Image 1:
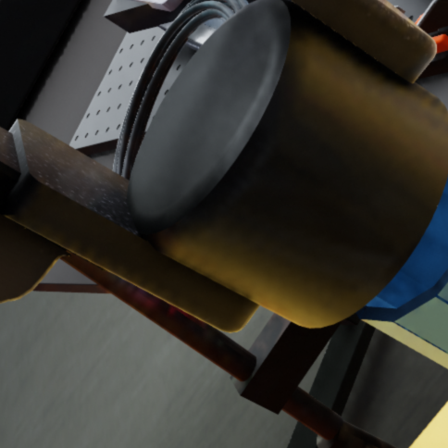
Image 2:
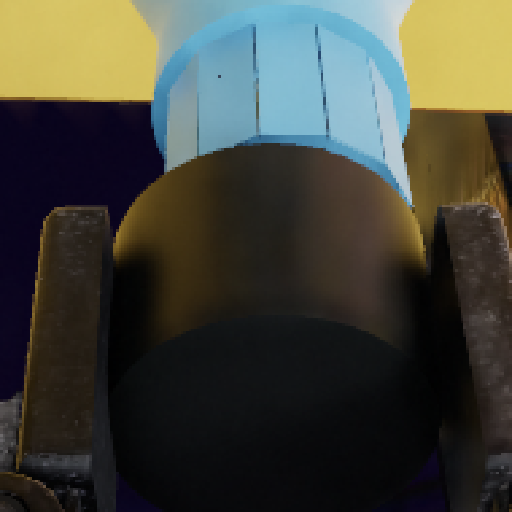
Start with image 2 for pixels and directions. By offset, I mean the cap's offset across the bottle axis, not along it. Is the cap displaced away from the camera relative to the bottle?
No
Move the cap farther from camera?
Yes
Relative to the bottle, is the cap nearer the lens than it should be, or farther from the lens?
Nearer
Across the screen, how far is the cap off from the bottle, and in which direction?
3 mm to the left
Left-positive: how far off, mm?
3 mm
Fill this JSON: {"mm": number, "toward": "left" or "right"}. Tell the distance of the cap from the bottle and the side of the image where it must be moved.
{"mm": 3, "toward": "right"}
